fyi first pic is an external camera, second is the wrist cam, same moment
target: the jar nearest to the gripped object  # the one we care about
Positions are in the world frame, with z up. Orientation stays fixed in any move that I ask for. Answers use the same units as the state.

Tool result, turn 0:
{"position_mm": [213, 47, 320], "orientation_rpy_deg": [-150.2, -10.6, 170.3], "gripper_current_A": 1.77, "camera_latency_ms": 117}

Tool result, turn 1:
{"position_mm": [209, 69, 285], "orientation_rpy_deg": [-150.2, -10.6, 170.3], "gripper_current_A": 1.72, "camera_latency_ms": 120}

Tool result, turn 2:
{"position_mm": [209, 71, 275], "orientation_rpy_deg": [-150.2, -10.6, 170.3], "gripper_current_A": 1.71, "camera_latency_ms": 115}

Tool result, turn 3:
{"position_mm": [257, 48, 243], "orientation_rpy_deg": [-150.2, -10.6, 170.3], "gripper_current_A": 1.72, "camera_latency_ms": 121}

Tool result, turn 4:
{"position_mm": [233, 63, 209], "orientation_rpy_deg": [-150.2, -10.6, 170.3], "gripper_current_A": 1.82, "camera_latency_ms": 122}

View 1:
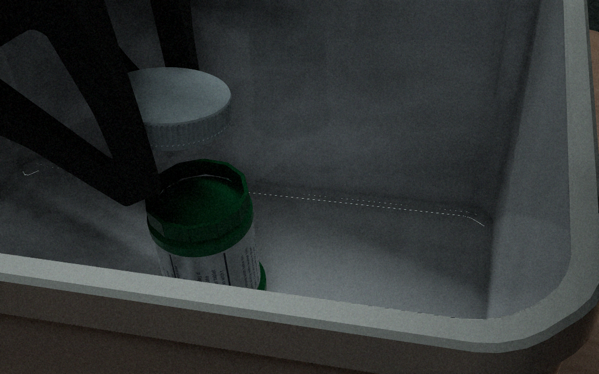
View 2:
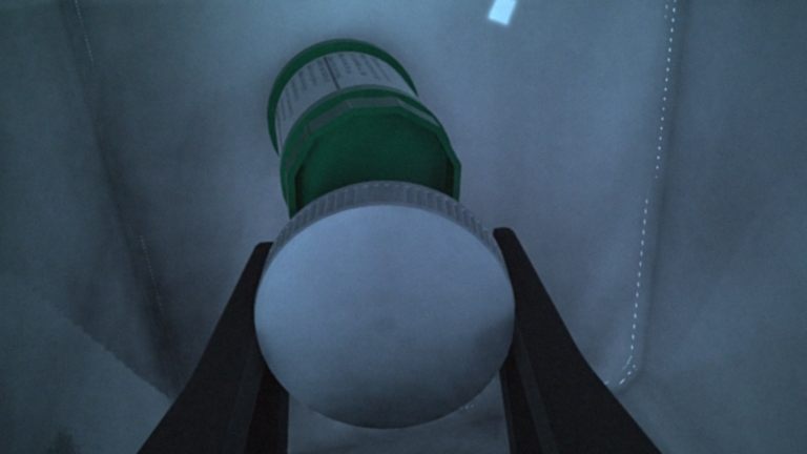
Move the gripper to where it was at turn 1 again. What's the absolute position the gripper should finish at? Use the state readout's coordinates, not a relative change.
[209, 69, 285]
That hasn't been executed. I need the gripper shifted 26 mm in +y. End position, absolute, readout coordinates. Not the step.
[233, 89, 209]
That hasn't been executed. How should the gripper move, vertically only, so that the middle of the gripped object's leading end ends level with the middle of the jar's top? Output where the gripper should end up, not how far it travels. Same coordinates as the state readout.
[233, 63, 182]
